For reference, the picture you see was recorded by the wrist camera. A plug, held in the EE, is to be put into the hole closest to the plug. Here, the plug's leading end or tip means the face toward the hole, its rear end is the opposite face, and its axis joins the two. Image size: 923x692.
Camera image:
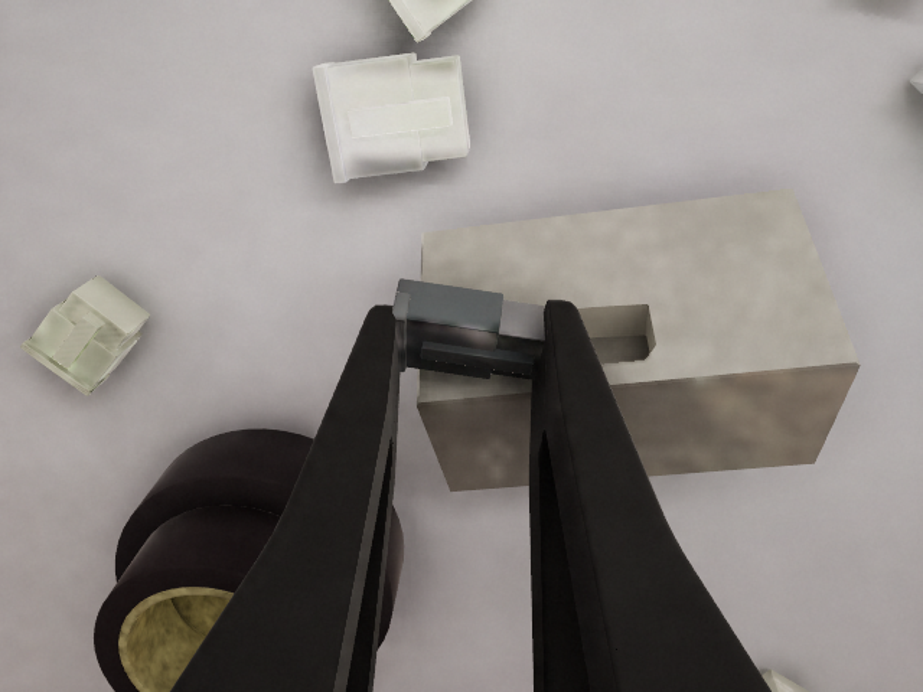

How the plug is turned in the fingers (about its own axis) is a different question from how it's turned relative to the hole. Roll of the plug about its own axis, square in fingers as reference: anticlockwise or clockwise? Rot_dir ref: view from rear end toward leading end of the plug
Clockwise

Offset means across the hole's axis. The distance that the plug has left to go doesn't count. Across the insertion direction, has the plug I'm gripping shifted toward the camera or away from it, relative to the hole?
It has shifted toward the camera.

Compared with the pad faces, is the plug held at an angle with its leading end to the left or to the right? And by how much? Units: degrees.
Left, 1°

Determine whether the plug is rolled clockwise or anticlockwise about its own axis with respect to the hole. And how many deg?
Clockwise, 9°

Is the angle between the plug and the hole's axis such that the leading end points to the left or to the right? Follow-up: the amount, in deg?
Left, 12°

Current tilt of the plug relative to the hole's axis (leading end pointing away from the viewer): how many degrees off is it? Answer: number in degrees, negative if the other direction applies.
5

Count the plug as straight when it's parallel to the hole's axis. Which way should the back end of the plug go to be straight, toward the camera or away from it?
Away from the camera, by 5°.
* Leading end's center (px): (466, 361)
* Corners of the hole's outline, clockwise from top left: (490, 317), (647, 301), (659, 358), (492, 374)
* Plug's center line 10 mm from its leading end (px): (472, 319)
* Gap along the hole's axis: 3.5 mm
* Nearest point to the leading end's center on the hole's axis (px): (570, 322)
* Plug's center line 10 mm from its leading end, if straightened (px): (454, 315)
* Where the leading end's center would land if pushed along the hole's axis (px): (470, 375)
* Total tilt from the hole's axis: 13°
